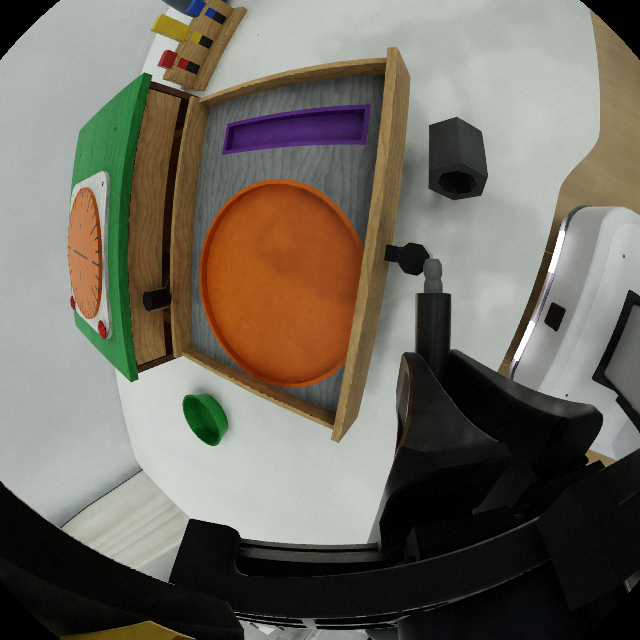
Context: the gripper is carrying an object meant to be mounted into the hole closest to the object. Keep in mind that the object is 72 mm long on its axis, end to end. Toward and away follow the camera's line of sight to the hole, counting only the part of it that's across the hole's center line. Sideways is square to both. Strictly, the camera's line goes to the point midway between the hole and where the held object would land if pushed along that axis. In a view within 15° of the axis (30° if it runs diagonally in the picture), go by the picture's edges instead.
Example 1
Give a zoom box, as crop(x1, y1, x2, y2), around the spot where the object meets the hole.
crop(300, 100, 580, 380)
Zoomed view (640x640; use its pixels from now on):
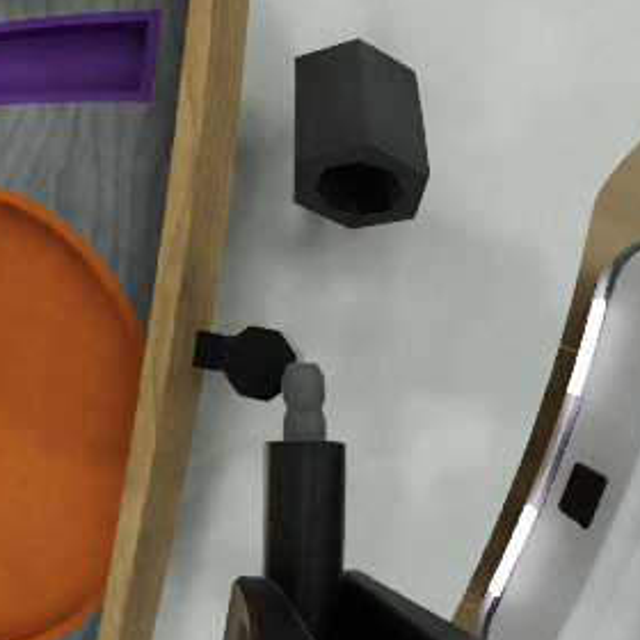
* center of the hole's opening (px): (359, 190)
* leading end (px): (302, 364)
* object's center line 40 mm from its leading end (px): (301, 586)
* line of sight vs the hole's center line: 53°
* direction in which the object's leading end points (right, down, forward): [0.00, -1.00, -0.05]
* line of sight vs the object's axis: 81°
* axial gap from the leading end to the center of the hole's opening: 43 mm
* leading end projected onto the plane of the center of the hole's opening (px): (310, 176)
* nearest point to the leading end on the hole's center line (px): (357, 377)
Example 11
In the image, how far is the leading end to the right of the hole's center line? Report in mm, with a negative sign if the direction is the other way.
-10
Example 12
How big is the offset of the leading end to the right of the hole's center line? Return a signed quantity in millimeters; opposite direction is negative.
-10
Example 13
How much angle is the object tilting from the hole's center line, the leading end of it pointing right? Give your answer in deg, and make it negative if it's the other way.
-6
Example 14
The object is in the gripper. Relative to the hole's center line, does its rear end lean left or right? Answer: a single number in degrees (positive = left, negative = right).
-6
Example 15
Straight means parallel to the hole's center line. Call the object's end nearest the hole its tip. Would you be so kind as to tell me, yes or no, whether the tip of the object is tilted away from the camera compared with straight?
No
